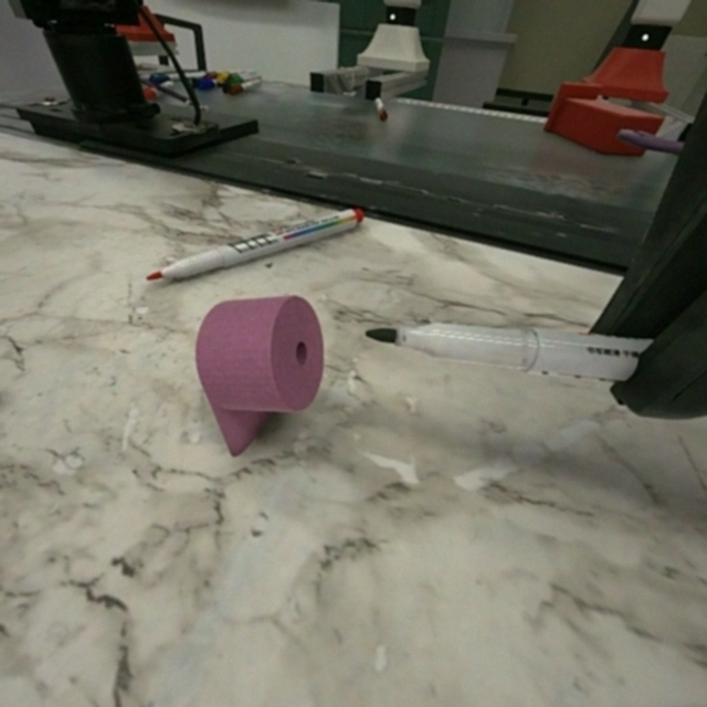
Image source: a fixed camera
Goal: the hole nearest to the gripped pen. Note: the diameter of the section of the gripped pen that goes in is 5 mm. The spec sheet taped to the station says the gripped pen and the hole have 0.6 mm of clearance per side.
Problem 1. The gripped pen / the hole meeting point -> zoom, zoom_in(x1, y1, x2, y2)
zoom_in(220, 180, 510, 470)
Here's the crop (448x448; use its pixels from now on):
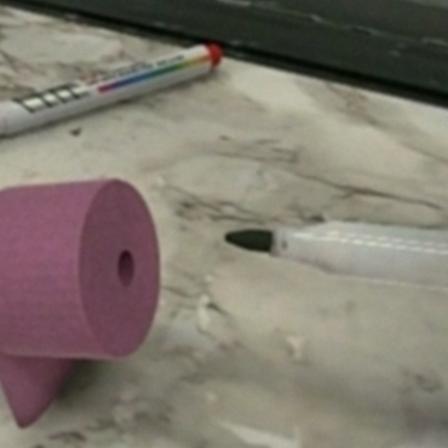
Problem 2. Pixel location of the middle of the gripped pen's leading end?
(223, 237)
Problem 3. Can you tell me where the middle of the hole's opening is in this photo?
(126, 268)
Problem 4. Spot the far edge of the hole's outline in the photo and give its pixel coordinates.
(134, 267)
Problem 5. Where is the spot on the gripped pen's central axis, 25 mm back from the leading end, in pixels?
(393, 254)
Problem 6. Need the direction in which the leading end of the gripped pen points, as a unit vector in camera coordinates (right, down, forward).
[-0.99, -0.11, 0.01]
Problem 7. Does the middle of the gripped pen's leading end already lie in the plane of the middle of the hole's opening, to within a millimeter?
no
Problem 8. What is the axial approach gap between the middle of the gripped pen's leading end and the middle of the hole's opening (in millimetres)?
18.4 mm
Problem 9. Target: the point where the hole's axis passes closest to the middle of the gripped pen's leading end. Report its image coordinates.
(233, 266)
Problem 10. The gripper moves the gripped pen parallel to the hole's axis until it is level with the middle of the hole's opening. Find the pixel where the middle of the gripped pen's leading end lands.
(111, 241)
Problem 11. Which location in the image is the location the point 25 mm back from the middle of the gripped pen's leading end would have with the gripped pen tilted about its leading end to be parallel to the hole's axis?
(407, 230)
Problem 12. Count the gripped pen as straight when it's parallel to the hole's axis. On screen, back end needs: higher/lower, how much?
Higher, 8°
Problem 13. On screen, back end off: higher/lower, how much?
Lower, 8°
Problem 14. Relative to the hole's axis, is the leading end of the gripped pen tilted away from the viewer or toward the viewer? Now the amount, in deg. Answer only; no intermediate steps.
toward, 17 deg
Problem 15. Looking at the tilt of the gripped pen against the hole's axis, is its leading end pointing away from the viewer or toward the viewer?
toward
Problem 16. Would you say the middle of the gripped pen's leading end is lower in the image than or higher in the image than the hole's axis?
higher
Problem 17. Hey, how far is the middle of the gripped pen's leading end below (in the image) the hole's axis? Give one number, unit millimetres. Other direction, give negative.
-4.5
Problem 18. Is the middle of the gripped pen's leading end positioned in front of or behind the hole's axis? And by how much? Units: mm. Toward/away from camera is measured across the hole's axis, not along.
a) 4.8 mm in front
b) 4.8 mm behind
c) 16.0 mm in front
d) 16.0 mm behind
a
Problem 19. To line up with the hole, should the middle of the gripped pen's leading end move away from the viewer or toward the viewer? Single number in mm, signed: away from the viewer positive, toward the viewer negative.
4.8
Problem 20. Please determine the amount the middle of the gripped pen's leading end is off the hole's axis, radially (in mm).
6.6 mm
